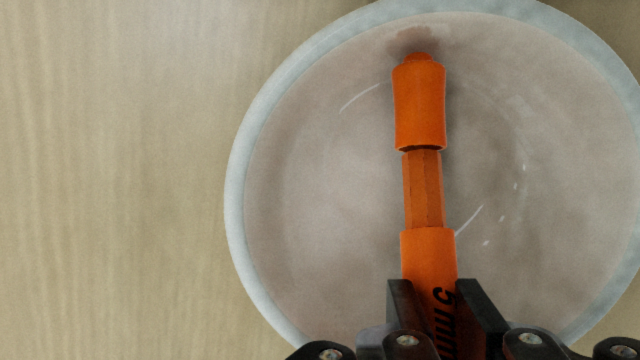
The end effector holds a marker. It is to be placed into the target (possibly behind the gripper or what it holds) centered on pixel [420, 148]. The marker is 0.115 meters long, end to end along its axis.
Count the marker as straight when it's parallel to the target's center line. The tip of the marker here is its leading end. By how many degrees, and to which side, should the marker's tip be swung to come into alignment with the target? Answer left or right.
2.1 degrees, right

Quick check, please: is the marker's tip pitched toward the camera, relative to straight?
No

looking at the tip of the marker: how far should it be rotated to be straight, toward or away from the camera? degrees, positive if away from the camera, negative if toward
-10.2°
